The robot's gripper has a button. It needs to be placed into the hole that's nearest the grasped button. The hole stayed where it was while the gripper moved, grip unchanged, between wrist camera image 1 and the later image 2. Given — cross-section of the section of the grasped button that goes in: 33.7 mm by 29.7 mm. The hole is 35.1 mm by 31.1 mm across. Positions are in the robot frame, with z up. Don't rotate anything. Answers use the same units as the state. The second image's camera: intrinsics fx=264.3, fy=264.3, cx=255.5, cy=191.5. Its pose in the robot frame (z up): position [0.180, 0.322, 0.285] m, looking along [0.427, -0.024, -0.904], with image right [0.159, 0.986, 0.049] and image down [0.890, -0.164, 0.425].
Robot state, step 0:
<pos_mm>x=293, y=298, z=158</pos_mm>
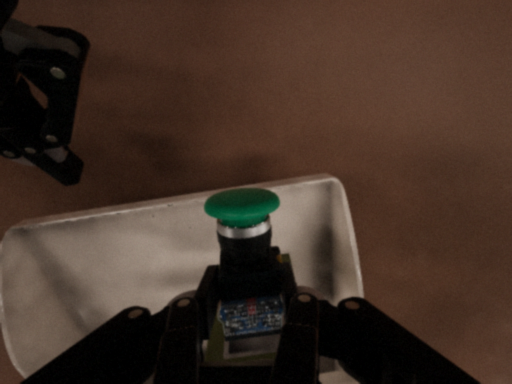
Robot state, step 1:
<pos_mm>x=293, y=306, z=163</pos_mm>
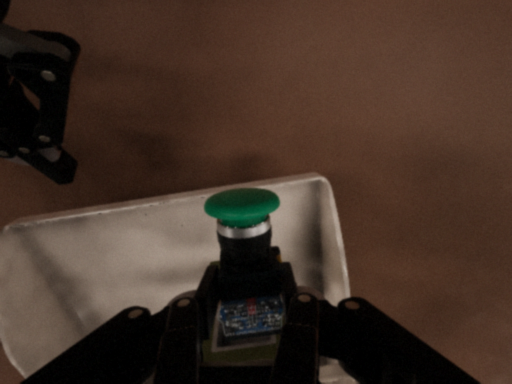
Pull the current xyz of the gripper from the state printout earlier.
x=293, y=306, z=163
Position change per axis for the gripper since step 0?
x=0, y=8, z=5
